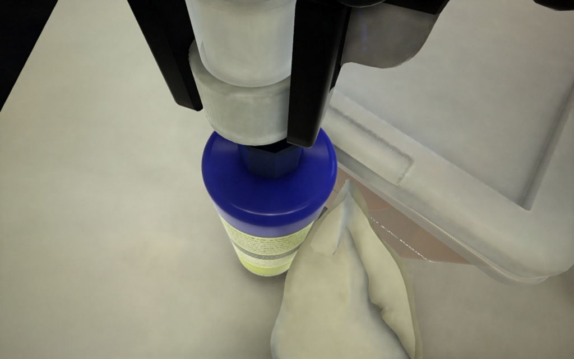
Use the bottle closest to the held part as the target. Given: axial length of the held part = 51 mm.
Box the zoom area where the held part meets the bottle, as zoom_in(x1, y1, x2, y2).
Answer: zoom_in(140, 0, 380, 240)
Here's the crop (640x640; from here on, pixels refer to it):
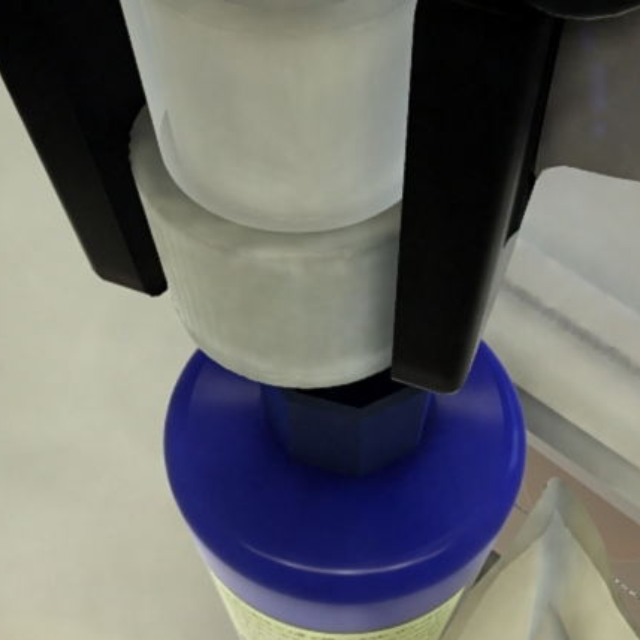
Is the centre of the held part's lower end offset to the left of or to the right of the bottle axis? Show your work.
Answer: Lower end at (308, 275), bottle at (350, 337)
Gap along the axis ≈ 10.2 mm
Pushed straight on, it lands at (311, 336)
Its miss has a component of 38.1 px to the left
Scale that way ≈ 8.71 px/mm
Offset = 38.1 / 8.71 = 4.4 mm
Answer: left
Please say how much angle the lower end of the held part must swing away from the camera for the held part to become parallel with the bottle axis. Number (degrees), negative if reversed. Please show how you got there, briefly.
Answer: If it were straight, the held part would be seen about 41° from end-on
It's seen about 42° from end-on
Its upper end leans 42 - 41 = 1° further from the camera, so its lower end points nearer to the camera
Answer: 1
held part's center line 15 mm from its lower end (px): (299, 153)
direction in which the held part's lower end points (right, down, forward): [-0.05, 0.44, 0.90]
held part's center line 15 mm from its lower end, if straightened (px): (302, 153)
